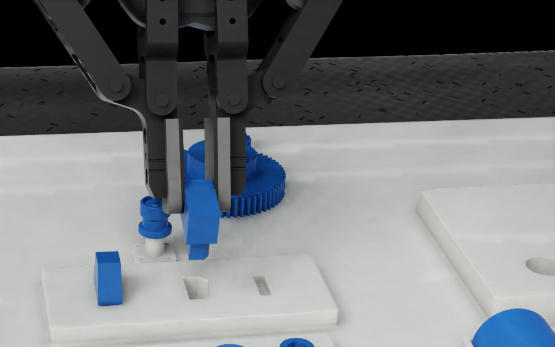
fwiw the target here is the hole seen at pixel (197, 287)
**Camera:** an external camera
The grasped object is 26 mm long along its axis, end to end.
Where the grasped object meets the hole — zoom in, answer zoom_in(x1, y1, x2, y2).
zoom_in(90, 97, 340, 347)
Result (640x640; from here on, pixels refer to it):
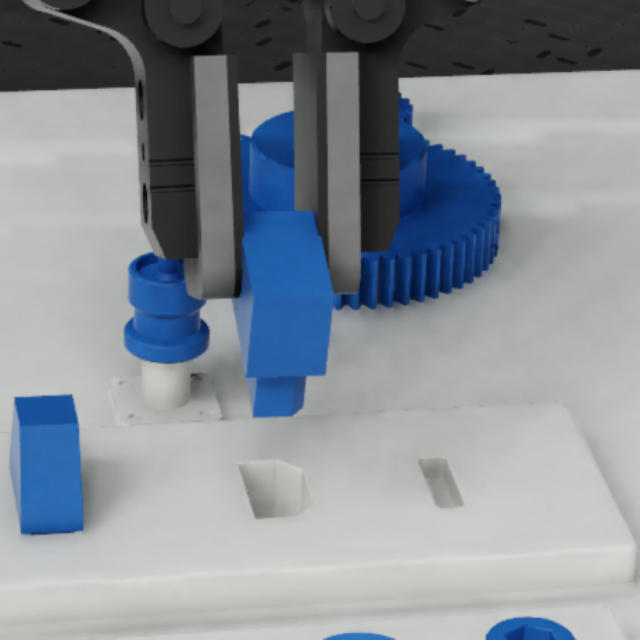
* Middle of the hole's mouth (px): (276, 488)
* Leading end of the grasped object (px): (272, 382)
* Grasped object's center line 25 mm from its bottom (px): (284, 257)
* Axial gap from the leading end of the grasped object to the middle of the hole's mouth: 24.7 mm
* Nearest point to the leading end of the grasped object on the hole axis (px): (281, 353)
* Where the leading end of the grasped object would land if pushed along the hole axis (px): (267, 519)
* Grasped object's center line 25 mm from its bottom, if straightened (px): (277, 238)

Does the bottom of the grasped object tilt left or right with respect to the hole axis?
Left

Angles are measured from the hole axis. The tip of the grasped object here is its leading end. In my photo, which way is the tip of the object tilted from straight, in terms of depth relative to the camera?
Away from the camera

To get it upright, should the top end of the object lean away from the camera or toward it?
away

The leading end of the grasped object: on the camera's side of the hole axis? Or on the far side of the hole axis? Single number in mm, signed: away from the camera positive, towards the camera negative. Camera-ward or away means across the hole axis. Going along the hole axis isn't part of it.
-10.1

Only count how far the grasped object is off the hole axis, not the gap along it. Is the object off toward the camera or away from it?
toward
